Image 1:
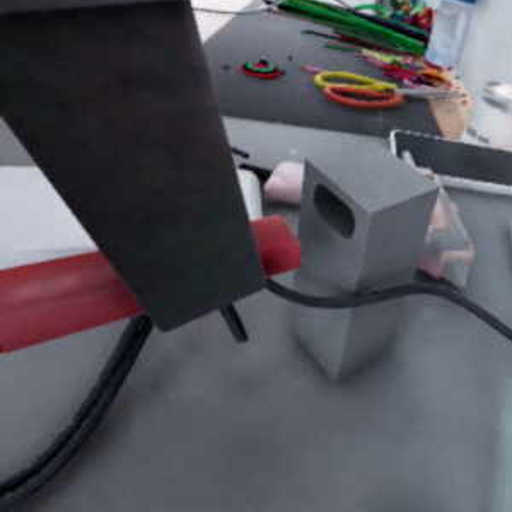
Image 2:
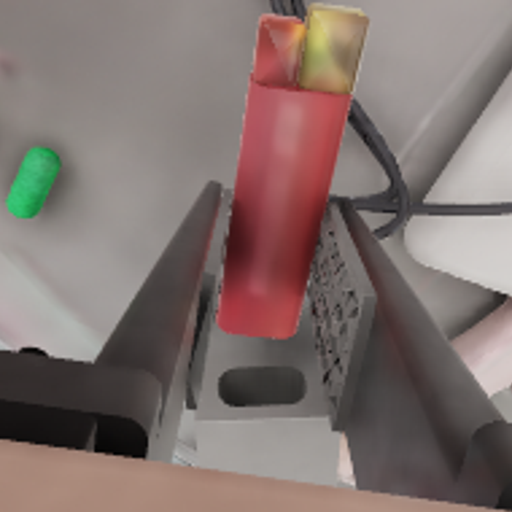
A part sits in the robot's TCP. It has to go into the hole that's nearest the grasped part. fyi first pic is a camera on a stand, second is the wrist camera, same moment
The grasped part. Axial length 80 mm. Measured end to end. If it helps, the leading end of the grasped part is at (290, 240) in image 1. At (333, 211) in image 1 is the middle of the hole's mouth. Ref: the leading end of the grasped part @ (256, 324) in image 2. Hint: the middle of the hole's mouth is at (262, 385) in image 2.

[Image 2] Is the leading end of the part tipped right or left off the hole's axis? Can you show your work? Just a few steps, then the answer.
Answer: Leading end at (256, 324)
50 mm back along its center line: (288, 151)
If it were straight, that would be at (251, 149)
The difference has a component of 36.9 px right
At about 4.65 px/mm, that's 36.9 / 4.65 = 7.9 mm
Its rear end leans asin(7.9 / 50) = 9° that way, so its leading end points left
=> left
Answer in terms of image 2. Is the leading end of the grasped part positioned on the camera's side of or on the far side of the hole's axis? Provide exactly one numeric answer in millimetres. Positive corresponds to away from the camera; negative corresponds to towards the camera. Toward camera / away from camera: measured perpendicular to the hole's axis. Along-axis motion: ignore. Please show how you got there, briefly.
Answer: Image 2: leading end at (256, 324), hole at (262, 385)
Image 1: leading end at (290, 240), hole at (333, 211)
Let g be the gap along the axis, d the offset away from image 2's camera, and s the offset to the right in image 2
s ≈ -1.1 mm
In image 2 it looks 15.2 mm out along the axis: 0.67 g + 0.74 d = 15.2
In image 1 it looks 4.5 mm across the axis (down is positive): 0.7 d - 0.71 s = 4.5
Solving: g = 16.8 mm, d = 5.3 mm
=> 5.3
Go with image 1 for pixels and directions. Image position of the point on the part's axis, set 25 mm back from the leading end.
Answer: (204, 261)
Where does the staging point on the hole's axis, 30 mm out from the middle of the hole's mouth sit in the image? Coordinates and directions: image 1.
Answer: (249, 240)
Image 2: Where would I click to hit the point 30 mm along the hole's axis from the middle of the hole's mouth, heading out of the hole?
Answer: (260, 298)
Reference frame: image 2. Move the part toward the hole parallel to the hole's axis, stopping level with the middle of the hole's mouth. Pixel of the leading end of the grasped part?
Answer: (257, 370)
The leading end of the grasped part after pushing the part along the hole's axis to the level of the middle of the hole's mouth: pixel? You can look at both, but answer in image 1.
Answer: (333, 224)
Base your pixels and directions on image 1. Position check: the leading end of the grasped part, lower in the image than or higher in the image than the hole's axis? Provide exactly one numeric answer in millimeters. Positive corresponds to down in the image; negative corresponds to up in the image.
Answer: 4.5
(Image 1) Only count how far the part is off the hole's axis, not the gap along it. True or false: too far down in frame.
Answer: True
